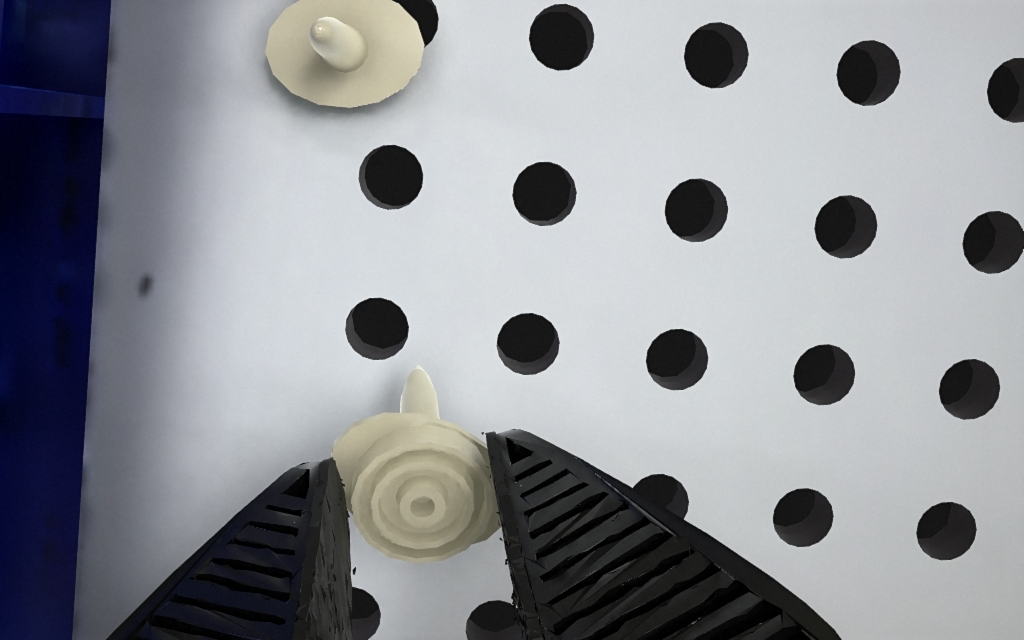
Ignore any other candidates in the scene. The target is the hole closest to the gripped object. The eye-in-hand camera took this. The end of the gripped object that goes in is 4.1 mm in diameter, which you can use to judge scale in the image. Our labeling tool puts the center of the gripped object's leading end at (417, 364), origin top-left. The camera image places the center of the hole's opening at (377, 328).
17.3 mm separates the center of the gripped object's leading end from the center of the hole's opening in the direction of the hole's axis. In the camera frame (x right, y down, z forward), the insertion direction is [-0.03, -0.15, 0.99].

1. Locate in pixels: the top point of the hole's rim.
(376, 297)

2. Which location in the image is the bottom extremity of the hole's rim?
(377, 360)

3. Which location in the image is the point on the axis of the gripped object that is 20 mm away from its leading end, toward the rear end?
(420, 430)

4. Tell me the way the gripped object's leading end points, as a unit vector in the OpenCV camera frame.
[-0.09, -0.40, 0.91]

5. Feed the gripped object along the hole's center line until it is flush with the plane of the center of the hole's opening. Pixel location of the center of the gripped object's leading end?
(422, 344)

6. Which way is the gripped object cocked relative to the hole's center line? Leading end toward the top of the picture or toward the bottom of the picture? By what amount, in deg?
15 degrees up

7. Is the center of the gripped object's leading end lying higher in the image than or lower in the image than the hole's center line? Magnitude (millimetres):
2.6 mm lower

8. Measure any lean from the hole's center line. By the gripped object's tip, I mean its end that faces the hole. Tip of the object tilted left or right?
Left

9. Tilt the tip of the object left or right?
Right
